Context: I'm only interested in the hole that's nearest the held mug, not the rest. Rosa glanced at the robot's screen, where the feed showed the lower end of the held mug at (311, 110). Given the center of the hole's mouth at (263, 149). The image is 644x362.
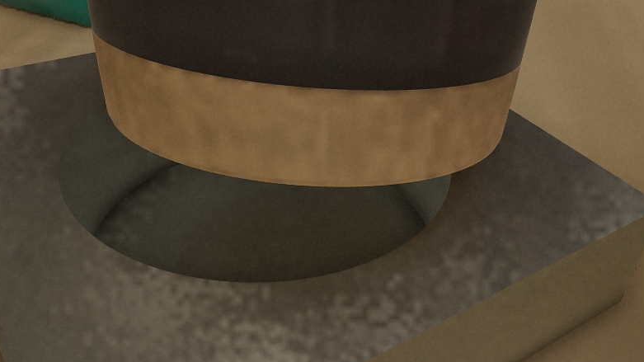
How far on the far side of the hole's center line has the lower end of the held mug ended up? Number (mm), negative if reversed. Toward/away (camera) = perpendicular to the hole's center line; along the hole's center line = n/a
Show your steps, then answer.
Lower end at (311, 110), hole at (263, 149)
Gap along the axis ≈ 11.6 mm
Pushed straight in, it lands at (310, 160)
Its miss has a component of 10.4 px nearer to the camera
Scale that way ≈ 2.67 px/mm
Offset = 10.4 / 2.67 = 3.9 mm
Answer: -3.9

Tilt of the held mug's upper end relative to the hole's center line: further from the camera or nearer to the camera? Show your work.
If it were straight, the held mug would be seen about 60° from end-on
It's seen about 72° from end-on
Its upper end leans 72 - 60 = 12° further from the camera, so its lower end points nearer to the camera
Answer: further

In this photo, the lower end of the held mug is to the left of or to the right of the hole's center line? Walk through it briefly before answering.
Lower end at (311, 110), hole at (263, 149)
Gap along the axis ≈ 11.6 mm
Pushed straight in, it lands at (310, 160)
Its miss has a component of 47.4 px to the right
Scale that way ≈ 4.88 px/mm
Offset = 47.4 / 4.88 = 9.7 mm
Answer: right

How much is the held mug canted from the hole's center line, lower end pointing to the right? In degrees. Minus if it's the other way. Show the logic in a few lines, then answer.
Lower end at (311, 110)
10 mm back along its center line: (313, 58)
If it were straight, that would be at (311, 62)
The difference has a component of 2.0 px to the right
At about 5.4 px/mm, that's 2.0 / 5.4 = 0.4 mm
Its upper end leans asin(0.4 / 10) = 2° that way, so its lower end points to the left
Answer: -2

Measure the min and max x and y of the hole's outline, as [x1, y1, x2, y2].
[58, 63, 450, 282]

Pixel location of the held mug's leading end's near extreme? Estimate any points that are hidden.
(323, 191)

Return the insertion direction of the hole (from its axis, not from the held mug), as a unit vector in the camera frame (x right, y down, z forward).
[-0.09, 0.76, 0.64]
